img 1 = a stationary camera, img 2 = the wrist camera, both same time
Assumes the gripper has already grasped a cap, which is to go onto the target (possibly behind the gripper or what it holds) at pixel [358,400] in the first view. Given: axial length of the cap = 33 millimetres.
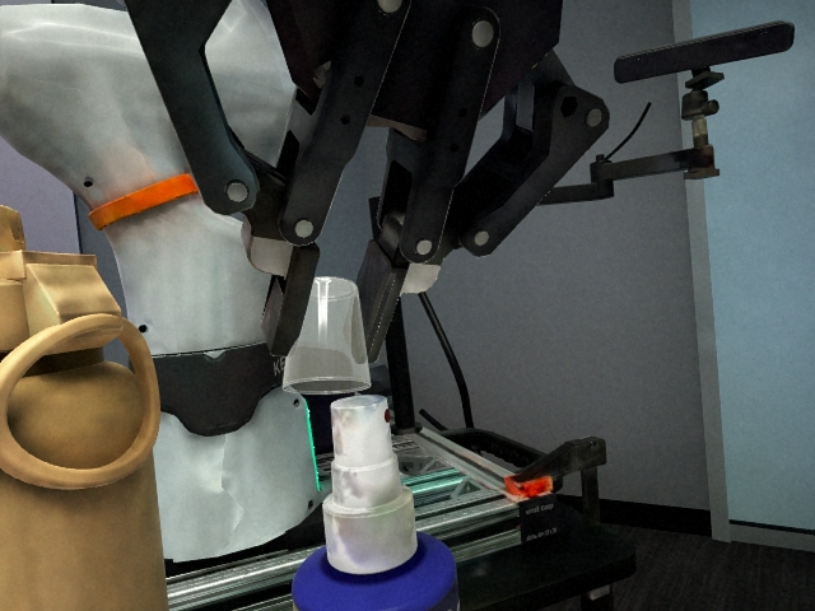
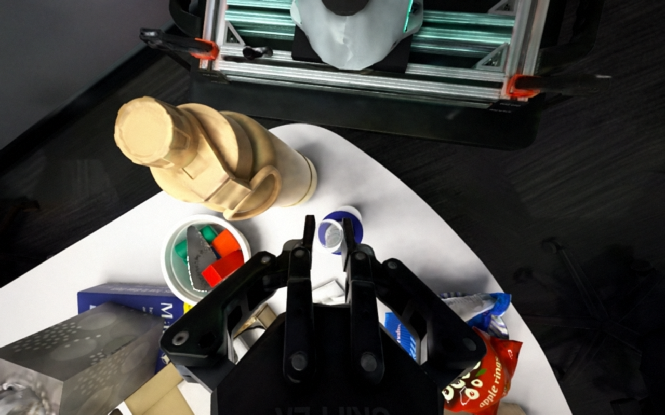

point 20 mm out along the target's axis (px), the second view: [332, 248]
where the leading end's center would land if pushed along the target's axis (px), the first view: [328, 402]
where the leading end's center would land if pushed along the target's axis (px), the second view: [326, 236]
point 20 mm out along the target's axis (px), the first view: [353, 335]
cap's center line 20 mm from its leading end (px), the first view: [326, 325]
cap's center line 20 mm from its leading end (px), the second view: [327, 235]
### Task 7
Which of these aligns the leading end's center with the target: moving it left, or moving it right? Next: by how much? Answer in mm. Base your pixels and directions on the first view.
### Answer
9.3 mm right
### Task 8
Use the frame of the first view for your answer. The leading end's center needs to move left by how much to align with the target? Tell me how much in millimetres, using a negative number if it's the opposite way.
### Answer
-9.3
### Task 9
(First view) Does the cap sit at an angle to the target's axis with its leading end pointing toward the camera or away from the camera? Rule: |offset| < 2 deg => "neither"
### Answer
toward
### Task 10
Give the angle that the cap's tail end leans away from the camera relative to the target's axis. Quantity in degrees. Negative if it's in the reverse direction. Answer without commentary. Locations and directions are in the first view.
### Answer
19
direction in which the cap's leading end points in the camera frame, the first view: [0.06, 0.95, -0.31]
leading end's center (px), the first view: [327, 387]
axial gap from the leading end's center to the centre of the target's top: 4.6 mm
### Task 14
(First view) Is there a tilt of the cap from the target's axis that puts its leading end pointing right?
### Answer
no
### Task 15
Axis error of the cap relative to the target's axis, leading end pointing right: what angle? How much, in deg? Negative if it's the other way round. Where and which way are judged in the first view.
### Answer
-4
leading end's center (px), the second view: [326, 237]
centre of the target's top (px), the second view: [335, 243]
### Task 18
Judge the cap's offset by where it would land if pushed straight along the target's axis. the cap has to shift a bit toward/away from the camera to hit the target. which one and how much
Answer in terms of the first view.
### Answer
toward, 2.6 mm
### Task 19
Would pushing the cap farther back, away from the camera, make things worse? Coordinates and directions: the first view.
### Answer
Yes
